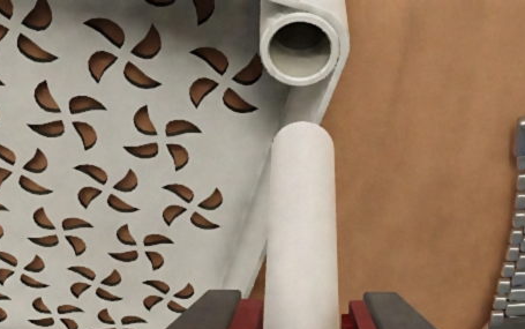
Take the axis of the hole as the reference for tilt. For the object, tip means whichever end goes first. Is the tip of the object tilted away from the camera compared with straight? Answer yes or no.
yes

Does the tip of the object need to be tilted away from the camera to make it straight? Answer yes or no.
no

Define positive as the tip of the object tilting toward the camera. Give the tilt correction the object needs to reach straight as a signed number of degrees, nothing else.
9

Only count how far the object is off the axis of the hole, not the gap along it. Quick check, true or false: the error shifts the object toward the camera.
False
